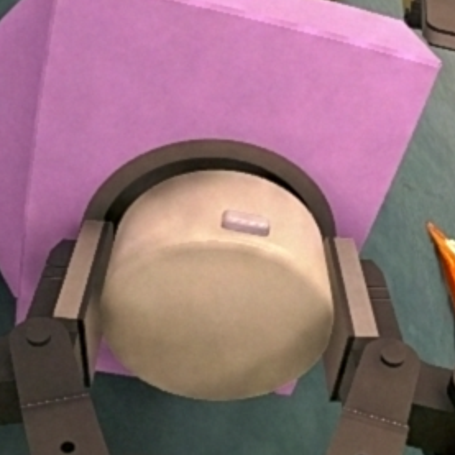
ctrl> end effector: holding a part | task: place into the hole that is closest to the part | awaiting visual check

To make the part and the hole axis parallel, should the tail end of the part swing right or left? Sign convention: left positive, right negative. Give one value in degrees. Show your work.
Leading end at (218, 257)
20 mm back along its center line: (216, 311)
If it were straight, that would be at (222, 310)
The difference has a component of 6.3 px left
At about 4.25 px/mm, that's 6.3 / 4.25 = 1.5 mm
Its tail end leans asin(1.5 / 20) = 4° that way, so its leading end points right
Answer: -4
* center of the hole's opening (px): (208, 253)
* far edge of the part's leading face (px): (223, 330)
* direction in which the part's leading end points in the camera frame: [-0.02, -0.50, 0.87]
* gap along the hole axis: 3.4 mm
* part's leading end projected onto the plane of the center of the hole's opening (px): (217, 249)
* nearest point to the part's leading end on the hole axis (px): (208, 261)
